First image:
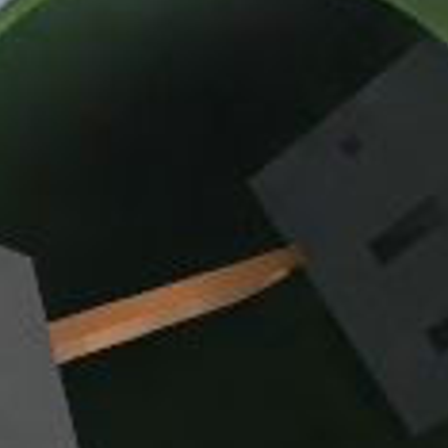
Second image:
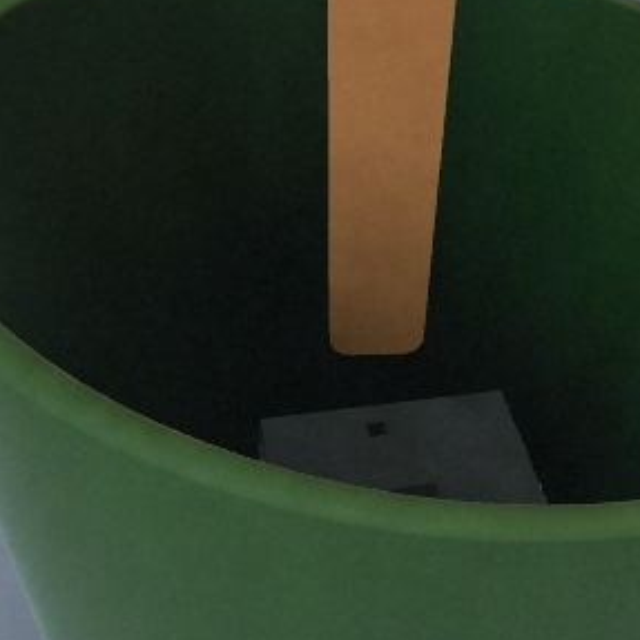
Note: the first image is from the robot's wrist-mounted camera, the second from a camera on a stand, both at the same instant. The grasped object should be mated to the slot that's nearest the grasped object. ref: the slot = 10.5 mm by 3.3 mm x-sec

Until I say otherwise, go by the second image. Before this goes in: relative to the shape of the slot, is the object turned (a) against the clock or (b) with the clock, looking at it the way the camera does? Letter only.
b
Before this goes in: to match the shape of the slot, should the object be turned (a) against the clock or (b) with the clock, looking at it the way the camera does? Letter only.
a
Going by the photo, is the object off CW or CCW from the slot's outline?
It's off 7° CW.
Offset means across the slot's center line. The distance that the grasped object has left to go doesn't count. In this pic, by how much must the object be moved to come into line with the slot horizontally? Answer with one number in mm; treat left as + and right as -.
-3.7 mm
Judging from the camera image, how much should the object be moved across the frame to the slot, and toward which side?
3.7 mm toward the right
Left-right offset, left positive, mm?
3.7 mm
